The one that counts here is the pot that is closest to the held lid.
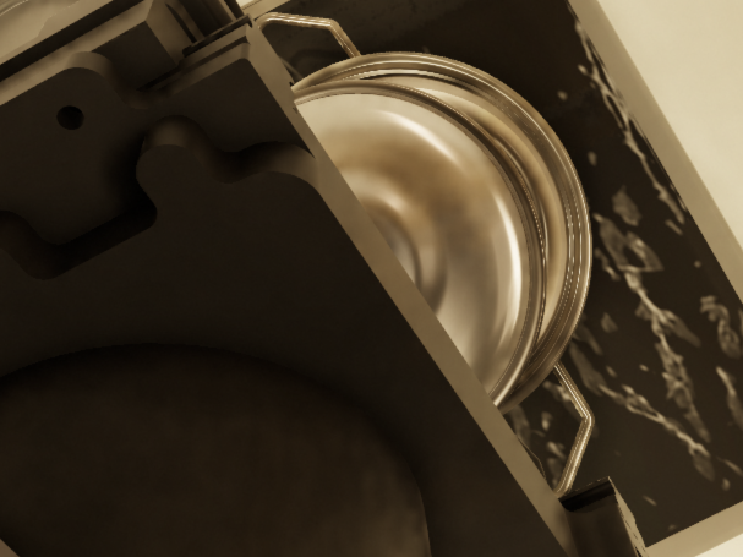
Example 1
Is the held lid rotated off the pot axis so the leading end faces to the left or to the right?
right
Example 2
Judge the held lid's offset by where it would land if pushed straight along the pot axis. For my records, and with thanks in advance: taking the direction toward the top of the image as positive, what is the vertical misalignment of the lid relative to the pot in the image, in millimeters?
-6.7 mm
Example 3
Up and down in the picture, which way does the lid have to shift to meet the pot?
Up
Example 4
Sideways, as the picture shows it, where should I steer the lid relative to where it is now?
Further right
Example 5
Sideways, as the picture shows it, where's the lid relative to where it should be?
Too far left
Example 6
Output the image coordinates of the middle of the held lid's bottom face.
(355, 267)
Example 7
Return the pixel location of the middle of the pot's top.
(395, 239)
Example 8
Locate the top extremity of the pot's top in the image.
(394, 50)
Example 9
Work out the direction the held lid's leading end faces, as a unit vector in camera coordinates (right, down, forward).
[0.25, 0.17, 0.95]
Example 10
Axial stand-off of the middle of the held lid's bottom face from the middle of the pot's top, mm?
Unclear from nearly end-on: roughly 14 to 39 mm. A side view would settle it.
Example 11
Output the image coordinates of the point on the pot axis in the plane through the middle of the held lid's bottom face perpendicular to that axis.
(388, 238)
